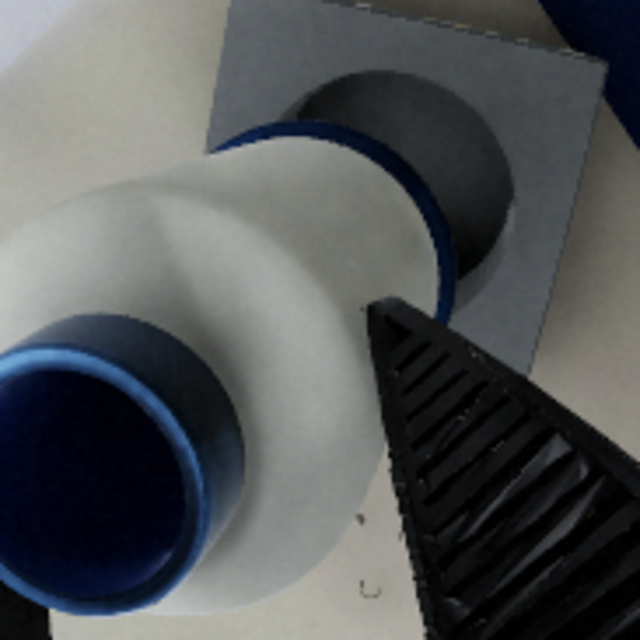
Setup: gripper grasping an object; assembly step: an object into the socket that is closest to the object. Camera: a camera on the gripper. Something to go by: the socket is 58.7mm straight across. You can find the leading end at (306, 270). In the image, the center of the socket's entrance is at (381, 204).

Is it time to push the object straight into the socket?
Not yet. Tilt the object's rear end 2° right and 3° down in the image, pivoting on its leading end. Move the object 10.7 mm right and 7.3 mm up in the image. Then guide it straight in.
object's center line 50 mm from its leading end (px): (236, 334)
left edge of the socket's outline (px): (250, 197)
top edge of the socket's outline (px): (385, 70)
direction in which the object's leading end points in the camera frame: [0.30, -0.23, 0.93]
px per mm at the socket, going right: 4.5
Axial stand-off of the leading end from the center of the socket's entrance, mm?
Unclear from nearly end-on: probably 21 to 45 mm. A side view would settle it.
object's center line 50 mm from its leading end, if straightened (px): (249, 350)
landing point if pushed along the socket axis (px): (332, 233)
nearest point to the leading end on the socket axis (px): (363, 236)
